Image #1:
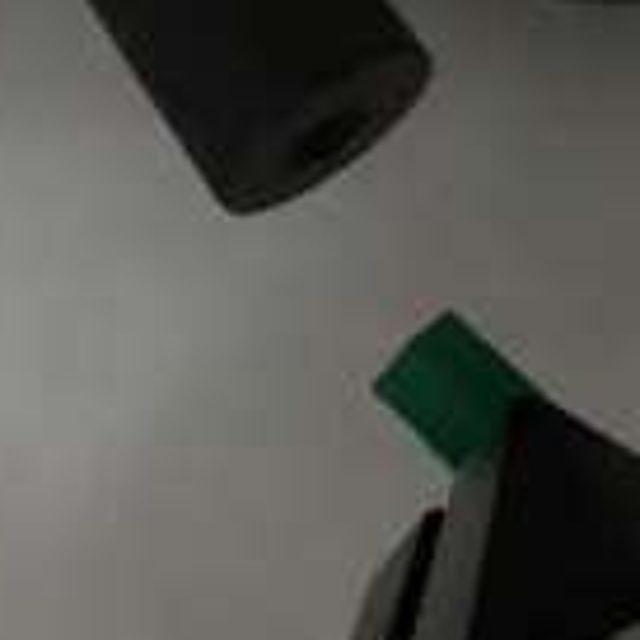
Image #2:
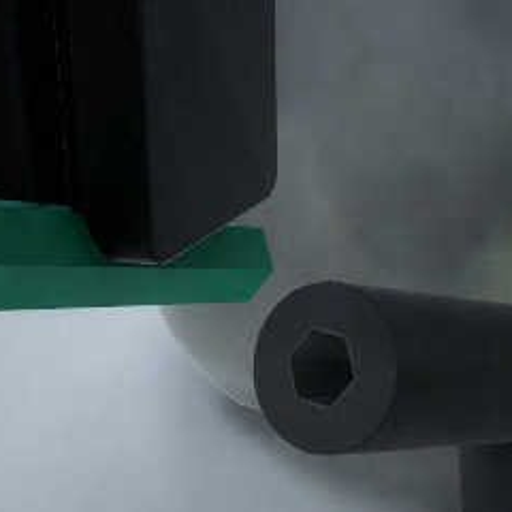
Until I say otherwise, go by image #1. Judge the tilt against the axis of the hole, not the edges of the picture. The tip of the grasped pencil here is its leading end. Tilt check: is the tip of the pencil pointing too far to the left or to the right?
left
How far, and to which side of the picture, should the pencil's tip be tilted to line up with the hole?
11° to the right
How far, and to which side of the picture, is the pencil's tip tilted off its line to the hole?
11° to the left
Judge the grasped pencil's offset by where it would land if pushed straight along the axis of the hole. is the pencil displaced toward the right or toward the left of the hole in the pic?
toward the left
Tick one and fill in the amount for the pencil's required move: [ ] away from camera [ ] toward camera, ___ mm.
Away from camera, 10 mm
